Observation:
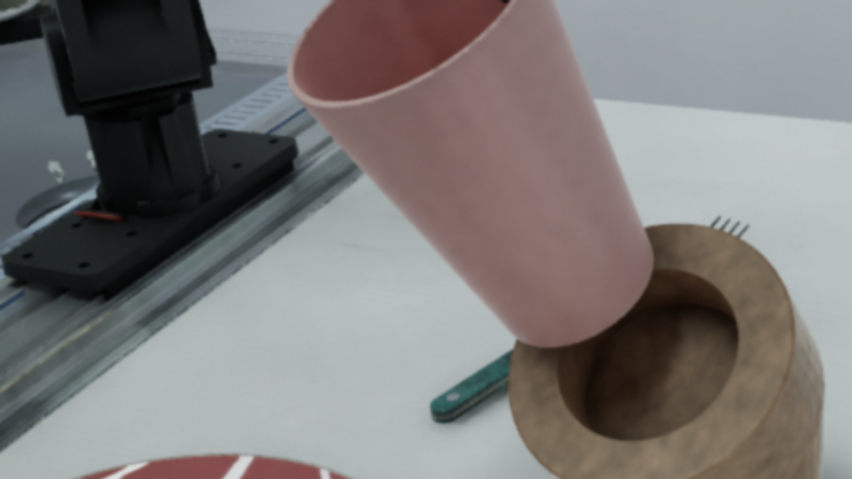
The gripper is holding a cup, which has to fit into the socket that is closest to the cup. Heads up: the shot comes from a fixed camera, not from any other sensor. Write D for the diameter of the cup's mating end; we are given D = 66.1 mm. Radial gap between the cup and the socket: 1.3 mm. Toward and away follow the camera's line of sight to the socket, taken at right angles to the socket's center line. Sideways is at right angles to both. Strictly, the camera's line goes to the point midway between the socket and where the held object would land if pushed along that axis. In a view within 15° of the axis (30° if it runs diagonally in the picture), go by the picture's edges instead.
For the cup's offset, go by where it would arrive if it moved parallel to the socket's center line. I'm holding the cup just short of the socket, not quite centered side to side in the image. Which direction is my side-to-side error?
Leftward.
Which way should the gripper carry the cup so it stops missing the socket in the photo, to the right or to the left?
It should carry it to the right.
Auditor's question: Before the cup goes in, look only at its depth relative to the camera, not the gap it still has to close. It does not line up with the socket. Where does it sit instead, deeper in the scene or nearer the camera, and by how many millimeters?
Deeper in the scene, 36.5 mm
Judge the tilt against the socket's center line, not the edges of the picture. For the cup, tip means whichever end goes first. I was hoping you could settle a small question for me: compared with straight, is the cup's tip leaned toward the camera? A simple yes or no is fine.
Yes
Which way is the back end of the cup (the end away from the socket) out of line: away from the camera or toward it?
Away from the camera
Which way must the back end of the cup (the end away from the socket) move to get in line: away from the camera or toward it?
Toward it
